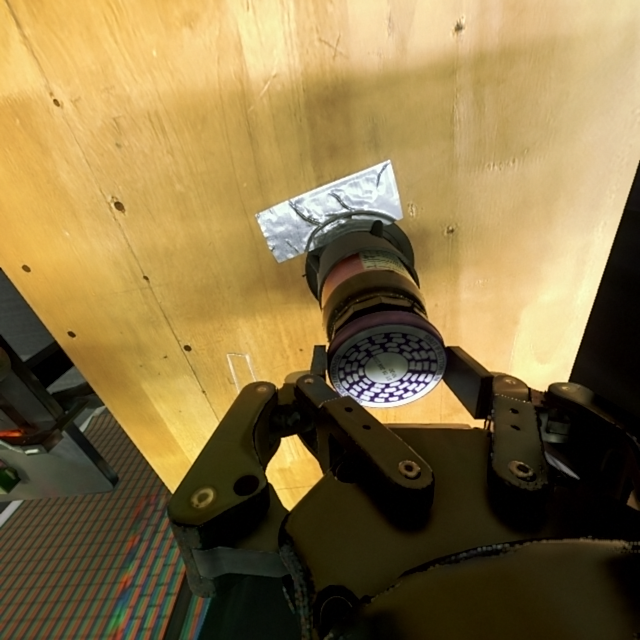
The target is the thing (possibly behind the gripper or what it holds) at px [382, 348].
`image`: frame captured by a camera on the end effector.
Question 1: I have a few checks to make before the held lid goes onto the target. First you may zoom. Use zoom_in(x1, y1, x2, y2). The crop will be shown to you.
zoom_in(310, 250, 500, 440)
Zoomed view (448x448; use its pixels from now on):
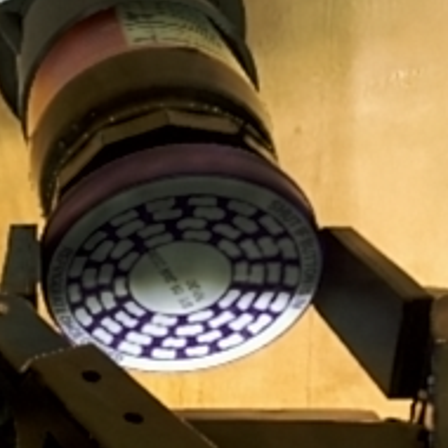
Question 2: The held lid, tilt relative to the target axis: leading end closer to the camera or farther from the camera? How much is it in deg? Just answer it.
closer, 5°
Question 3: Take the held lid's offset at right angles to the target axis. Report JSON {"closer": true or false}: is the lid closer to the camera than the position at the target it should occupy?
{"closer": false}
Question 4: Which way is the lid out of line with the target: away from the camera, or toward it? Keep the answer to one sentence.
It is out of line away from the camera.
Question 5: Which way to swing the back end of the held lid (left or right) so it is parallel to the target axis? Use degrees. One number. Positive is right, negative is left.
1
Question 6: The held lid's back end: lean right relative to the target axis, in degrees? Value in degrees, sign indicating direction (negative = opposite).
-1
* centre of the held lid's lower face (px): (174,257)
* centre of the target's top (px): (170,232)
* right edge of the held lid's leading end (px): (316,224)
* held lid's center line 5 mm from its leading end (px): (178,272)
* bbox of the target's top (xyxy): [49, 124, 295, 323]
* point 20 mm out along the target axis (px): (185,285)
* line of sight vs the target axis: 37°
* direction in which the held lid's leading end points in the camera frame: [0.01, -0.57, 0.82]
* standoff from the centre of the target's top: 5.8 mm
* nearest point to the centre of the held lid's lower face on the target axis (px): (174,246)
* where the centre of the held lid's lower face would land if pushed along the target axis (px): (170,243)
